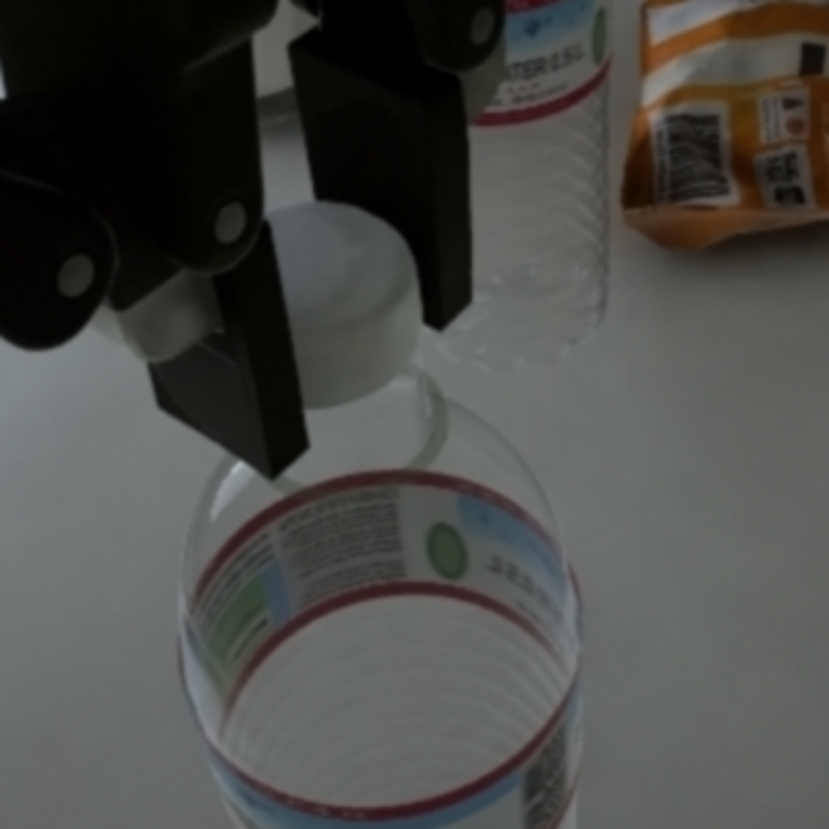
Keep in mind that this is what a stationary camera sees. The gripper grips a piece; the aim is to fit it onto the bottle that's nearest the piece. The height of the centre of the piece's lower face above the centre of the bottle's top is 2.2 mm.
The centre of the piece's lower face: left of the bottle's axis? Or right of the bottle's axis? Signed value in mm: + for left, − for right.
1.7

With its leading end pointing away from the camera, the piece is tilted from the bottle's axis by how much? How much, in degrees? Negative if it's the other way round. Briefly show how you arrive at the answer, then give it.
Leading end at (315, 332)
10 mm back along its center line: (306, 275)
If it were straight, that would be at (303, 274)
The difference has a component of 1.5 px towards the camera
At about 5.16 px/mm, that's 1.5 / 5.16 = 0.3 mm
Its back end leans asin(0.3 / 10) = 2° that way, so its leading end points away from the camera
So: 2

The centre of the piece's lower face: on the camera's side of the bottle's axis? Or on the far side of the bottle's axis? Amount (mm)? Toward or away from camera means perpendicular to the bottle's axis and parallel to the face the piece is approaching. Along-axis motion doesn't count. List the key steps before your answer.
Leading end at (315, 332), bottle at (335, 369)
Gap along the axis ≈ 2.2 mm
Pushed straight on, it lands at (317, 344)
Its miss has a component of 28.7 px away from the camera
Scale that way ≈ 5.27 px/mm
Offset = 28.7 / 5.27 = 5.4 mm
So: 5.4 mm to the far side

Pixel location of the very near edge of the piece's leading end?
(330, 410)

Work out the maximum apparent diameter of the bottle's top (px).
173

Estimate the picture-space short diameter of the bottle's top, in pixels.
120

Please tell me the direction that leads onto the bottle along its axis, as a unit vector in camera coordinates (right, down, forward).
[0.07, 0.68, 0.73]

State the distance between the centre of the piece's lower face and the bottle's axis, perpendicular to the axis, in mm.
5.7
